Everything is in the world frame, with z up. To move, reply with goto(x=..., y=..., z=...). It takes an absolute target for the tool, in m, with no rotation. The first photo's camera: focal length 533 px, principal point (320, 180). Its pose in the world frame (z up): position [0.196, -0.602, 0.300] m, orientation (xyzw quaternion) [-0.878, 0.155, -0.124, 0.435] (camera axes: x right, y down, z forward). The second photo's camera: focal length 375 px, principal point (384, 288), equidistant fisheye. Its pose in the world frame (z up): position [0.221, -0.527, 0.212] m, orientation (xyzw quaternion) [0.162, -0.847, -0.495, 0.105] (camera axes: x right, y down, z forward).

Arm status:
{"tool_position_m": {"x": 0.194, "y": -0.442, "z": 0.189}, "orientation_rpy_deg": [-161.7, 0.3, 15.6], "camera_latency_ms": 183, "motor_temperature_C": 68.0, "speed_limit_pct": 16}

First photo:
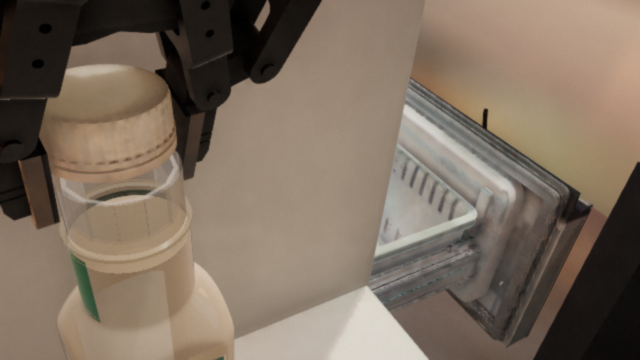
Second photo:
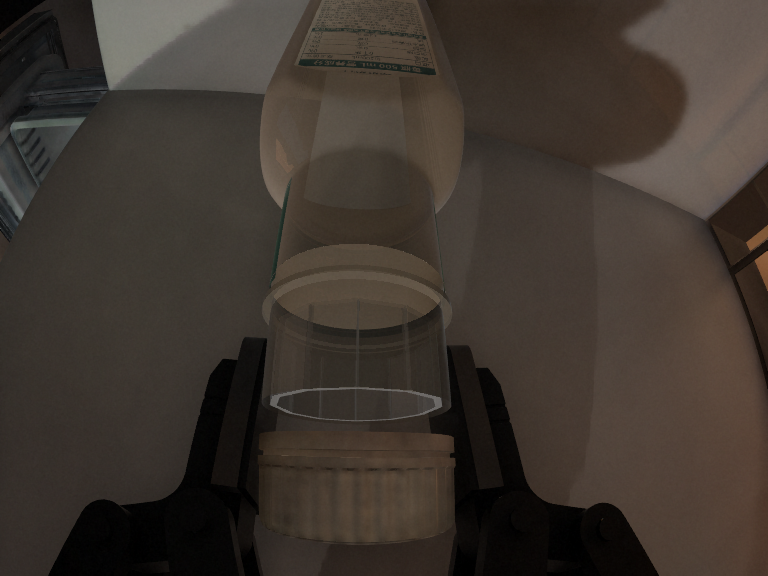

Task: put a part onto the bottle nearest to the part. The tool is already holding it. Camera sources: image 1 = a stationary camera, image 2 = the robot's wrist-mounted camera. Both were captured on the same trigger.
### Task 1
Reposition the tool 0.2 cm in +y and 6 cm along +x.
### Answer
goto(x=0.254, y=-0.440, z=0.189)
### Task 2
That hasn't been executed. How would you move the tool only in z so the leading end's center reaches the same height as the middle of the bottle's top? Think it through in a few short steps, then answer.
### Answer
Now at {"x": 0.194, "y": -0.442, "z": 0.189}
Move by {"x": 0.000, "y": 0.000, "z": -0.006}
x: 0.194 + 0.000 = 0.194
y: -0.442 + 0.000 = -0.442
z: 0.189 - 0.006 = 0.183
So: goto(x=0.194, y=-0.442, z=0.183)
